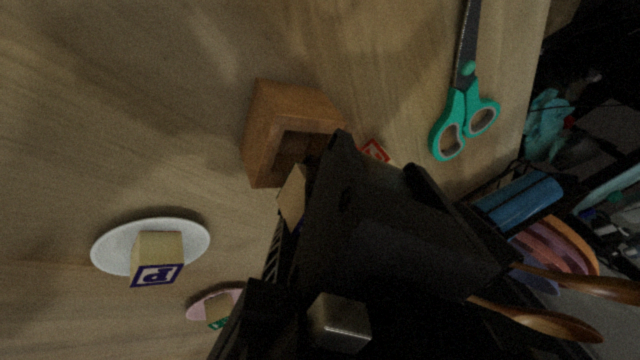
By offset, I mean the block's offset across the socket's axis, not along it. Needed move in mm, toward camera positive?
17.0 mm

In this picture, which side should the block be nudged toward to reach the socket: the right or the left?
It should be nudged toward the right.

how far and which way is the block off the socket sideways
6.5 mm left

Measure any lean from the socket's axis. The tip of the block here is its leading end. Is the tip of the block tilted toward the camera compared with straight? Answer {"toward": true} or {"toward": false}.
{"toward": false}

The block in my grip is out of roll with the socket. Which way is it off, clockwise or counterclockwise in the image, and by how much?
Clockwise, by 10°.
